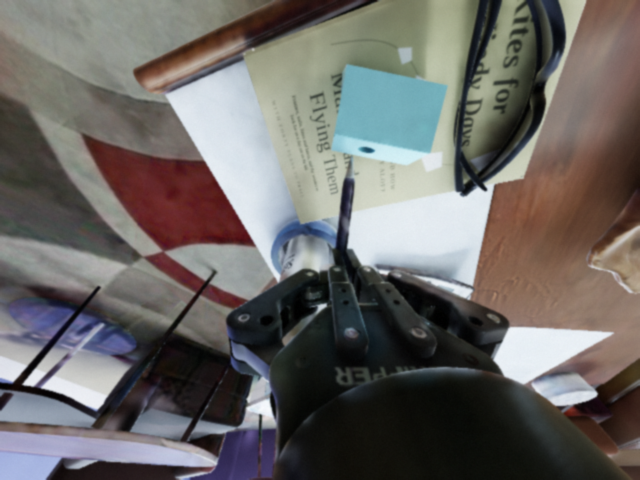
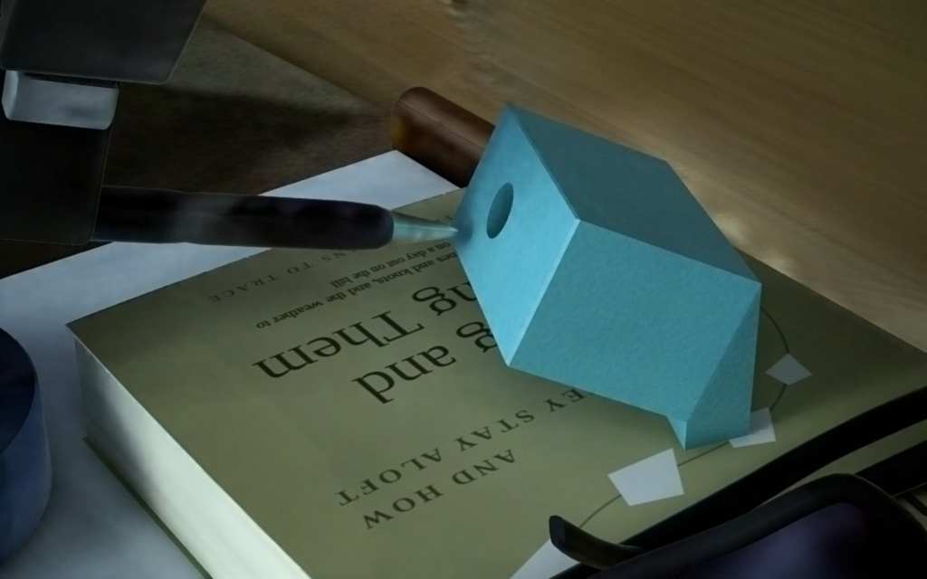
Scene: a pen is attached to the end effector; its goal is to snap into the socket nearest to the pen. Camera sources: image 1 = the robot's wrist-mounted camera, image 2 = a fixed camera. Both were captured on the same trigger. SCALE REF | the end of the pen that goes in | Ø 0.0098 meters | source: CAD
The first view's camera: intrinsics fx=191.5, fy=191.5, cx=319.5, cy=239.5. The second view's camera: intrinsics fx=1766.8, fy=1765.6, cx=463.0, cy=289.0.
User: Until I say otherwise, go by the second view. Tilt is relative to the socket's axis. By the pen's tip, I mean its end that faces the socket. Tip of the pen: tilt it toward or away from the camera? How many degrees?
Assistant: Toward, 3°
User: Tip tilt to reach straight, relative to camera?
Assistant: 3° toward the camera.
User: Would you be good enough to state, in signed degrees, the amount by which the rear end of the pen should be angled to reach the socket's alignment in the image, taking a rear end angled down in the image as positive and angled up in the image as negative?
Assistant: -15°
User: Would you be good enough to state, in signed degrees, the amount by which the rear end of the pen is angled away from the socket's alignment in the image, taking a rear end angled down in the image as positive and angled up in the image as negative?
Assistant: +15°
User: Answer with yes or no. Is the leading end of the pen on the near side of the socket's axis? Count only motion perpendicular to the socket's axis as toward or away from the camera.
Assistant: No
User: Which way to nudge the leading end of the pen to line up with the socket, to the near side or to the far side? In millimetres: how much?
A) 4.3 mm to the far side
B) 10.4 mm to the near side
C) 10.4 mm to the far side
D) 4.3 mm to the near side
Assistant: B
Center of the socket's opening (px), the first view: (366, 150)
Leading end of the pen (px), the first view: (351, 156)
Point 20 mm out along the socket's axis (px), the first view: (360, 180)
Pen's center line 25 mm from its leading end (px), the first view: (348, 191)
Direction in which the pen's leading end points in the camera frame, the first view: [0.06, -0.93, -0.37]
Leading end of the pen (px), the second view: (459, 231)
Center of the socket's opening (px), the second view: (499, 210)
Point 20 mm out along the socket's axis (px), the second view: (406, 178)
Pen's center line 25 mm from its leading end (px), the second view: (339, 225)
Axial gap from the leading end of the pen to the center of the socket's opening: 3.0 mm
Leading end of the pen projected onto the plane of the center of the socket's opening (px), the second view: (472, 236)
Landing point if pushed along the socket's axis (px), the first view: (352, 152)
